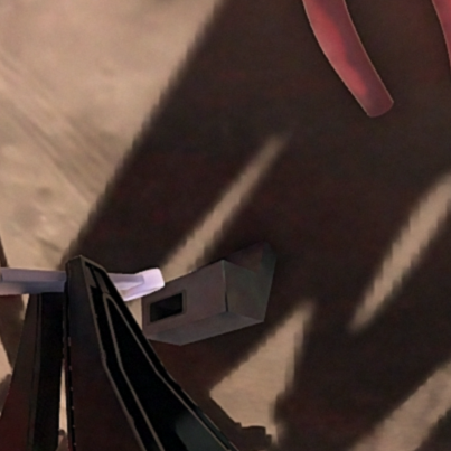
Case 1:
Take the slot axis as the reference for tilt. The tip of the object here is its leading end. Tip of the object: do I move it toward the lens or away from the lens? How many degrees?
Toward the lens, 30.1°

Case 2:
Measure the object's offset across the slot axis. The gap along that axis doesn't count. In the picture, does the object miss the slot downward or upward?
It misses upward in the picture.

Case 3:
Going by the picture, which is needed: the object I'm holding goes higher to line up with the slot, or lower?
lower

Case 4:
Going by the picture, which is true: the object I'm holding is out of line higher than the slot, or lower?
higher

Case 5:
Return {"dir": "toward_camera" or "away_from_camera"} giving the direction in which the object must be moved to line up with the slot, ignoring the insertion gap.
{"dir": "away_from_camera"}

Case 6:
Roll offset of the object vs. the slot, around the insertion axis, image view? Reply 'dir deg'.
ccw 7.9

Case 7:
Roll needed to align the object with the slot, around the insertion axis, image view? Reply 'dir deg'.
cw 7.9

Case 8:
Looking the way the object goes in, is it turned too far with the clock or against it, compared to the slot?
Against it

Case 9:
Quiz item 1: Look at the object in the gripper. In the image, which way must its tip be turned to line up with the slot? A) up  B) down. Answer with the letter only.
B
